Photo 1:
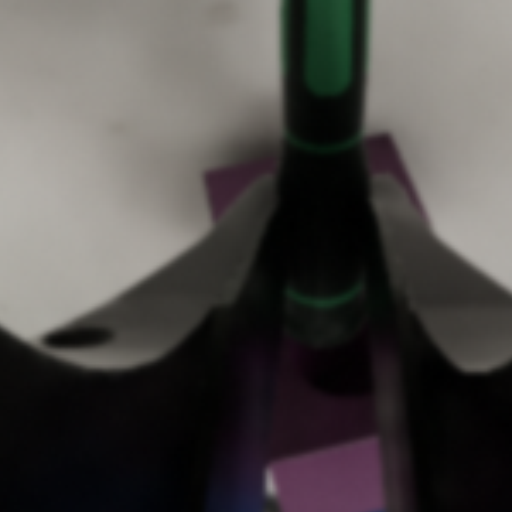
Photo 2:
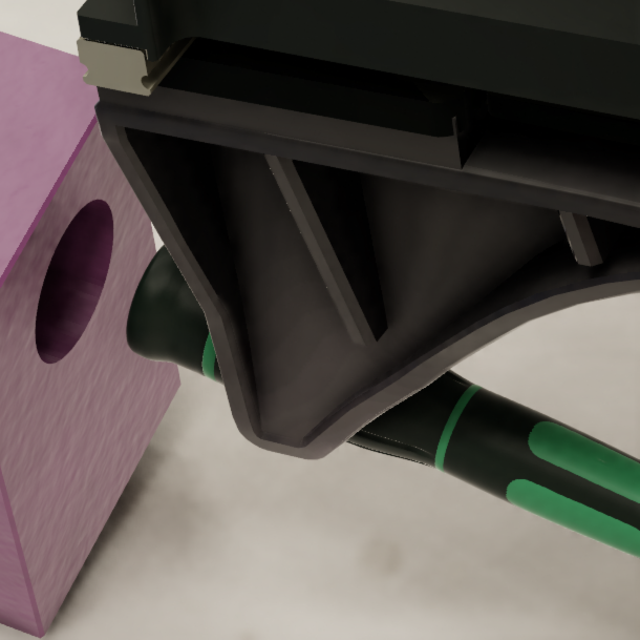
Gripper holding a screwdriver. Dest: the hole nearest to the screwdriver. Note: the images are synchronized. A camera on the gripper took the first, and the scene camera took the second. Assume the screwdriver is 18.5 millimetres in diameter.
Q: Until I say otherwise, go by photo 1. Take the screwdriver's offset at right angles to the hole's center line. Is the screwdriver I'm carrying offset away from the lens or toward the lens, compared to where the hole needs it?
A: It's offset away from the lens.

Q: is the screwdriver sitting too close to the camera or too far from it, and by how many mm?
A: too far from the camera, 2.2 mm

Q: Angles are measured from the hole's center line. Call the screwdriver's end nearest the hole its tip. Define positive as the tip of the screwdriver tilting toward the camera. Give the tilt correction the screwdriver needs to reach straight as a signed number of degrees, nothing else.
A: -4

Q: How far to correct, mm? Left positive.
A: -5.2 mm

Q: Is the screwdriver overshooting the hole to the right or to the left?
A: left

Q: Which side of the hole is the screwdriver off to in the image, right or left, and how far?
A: Left, 5.2 mm

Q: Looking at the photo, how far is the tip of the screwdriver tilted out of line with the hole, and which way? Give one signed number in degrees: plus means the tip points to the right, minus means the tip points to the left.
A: -4°
